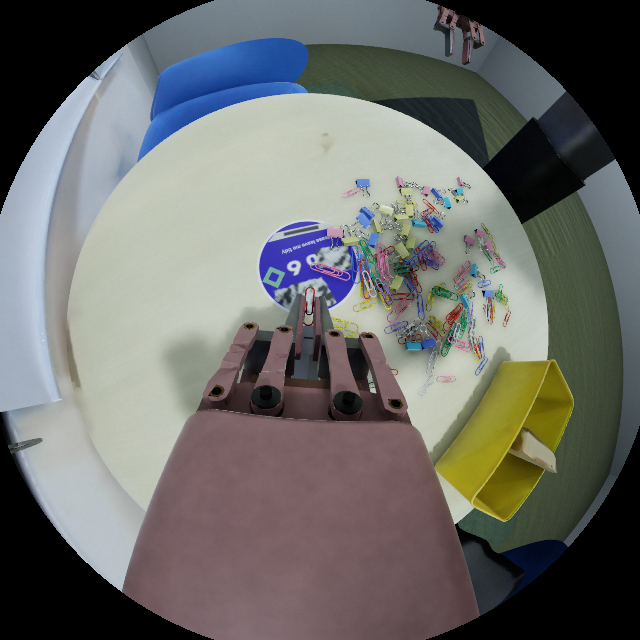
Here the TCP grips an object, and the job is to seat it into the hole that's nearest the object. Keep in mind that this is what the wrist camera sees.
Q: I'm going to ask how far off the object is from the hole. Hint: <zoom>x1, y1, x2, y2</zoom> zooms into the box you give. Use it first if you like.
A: <zoom>260, 260, 360, 360</zoom>
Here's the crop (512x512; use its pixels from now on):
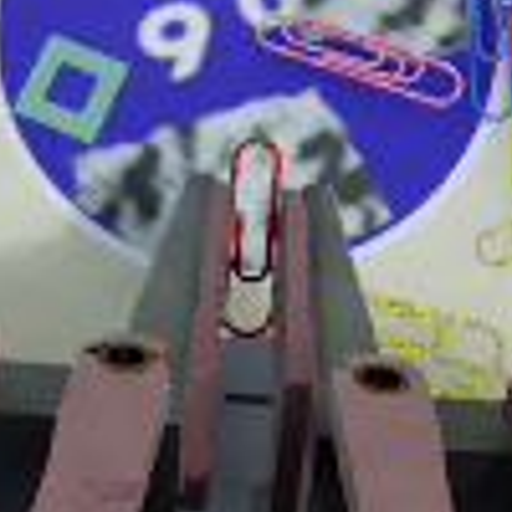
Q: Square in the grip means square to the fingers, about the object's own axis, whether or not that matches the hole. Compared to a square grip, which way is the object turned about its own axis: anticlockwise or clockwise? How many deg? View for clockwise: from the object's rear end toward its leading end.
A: Hard to tell from this view: somewhere between 5 deg clockwise and 36 deg anticlockwise. A closer look or another angle would help.
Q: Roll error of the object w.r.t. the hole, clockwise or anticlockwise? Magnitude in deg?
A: Hard to tell from this view: somewhere between 16 deg clockwise and 25 deg anticlockwise. I'd look again from closer, or from another side.
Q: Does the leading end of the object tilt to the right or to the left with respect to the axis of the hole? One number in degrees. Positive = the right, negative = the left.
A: 0
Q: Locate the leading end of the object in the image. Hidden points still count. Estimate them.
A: x=245, y=337
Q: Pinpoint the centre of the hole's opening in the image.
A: x=256, y=399
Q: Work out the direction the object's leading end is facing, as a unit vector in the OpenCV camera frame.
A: [-0.10, 0.89, 0.45]
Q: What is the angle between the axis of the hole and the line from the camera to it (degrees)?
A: 58 deg
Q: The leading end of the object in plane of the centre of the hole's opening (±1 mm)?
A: no
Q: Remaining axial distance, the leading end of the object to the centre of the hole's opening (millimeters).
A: 10.5 mm
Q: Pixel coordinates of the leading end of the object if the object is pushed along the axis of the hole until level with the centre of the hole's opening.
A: x=240, y=393
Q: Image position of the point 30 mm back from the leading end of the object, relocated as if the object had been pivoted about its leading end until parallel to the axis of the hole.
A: x=263, y=160
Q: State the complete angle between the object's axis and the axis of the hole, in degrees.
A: 0 deg
